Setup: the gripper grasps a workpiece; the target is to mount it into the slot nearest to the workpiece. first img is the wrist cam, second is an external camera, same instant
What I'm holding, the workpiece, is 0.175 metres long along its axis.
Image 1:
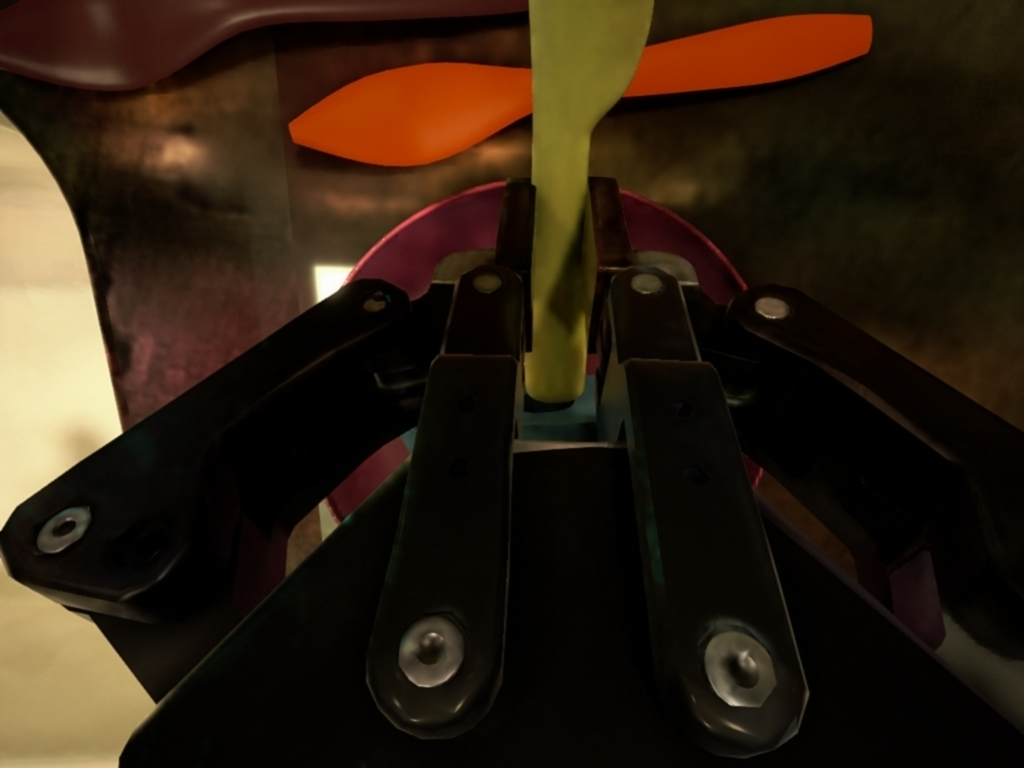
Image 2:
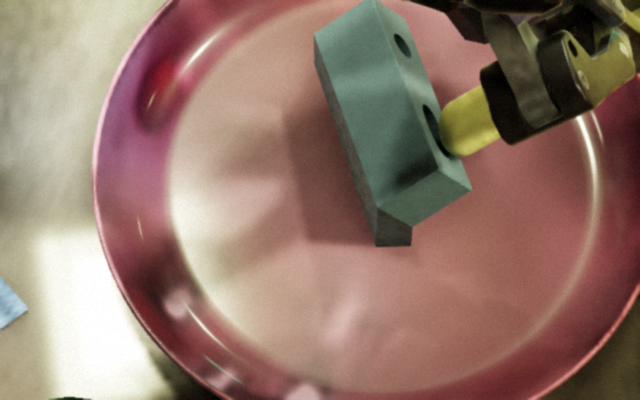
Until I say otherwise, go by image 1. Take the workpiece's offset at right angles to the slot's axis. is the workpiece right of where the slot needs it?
yes
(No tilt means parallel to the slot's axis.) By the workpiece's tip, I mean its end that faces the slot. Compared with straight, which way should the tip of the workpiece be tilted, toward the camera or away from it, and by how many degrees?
Toward the camera, 4°
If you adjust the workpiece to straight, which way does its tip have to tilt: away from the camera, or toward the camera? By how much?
Toward the camera, 4 degrees
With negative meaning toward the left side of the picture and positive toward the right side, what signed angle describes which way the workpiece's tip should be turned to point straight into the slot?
+5°
